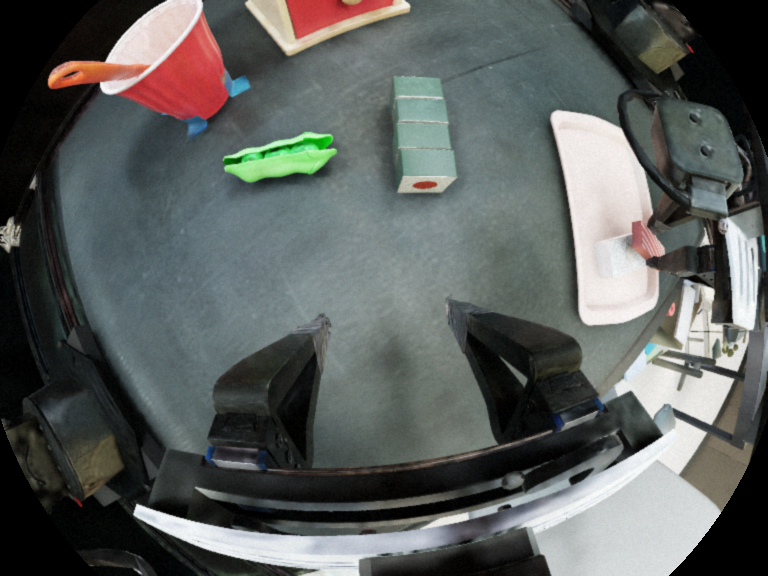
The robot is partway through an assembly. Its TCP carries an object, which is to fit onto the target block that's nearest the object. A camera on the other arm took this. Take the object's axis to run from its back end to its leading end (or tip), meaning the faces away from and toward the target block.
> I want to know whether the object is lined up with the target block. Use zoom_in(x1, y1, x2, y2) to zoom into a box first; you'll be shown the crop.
zoom_in(590, 190, 690, 290)
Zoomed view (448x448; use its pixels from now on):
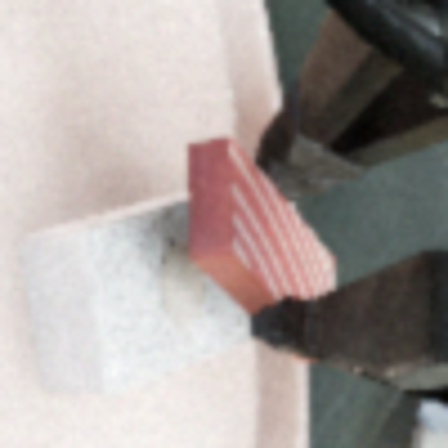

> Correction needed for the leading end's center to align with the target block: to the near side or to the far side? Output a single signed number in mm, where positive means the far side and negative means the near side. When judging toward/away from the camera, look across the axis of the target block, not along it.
-6.2

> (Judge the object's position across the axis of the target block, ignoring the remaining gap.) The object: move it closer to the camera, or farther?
Closer

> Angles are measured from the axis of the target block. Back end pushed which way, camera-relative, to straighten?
Toward the camera.

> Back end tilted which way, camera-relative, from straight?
Away from the camera.

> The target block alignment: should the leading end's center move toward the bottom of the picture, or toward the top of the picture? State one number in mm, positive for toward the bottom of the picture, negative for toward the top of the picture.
4.0

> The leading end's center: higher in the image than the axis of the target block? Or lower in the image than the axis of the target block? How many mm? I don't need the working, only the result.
higher, 4.0 mm

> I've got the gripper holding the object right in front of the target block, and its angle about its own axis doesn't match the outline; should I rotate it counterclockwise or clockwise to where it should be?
Rotate it 27° counterclockwise.
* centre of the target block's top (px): (186, 285)
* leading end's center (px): (247, 262)
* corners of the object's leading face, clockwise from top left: (183, 144), (295, 265), (294, 363), (184, 259)
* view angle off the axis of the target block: 54 degrees
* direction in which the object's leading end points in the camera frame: [-0.28, 0.00, 0.96]
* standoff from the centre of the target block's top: 15.1 mm
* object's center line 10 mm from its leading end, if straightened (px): (280, 260)
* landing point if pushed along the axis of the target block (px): (198, 266)
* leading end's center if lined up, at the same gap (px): (235, 282)
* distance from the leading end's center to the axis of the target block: 7.3 mm
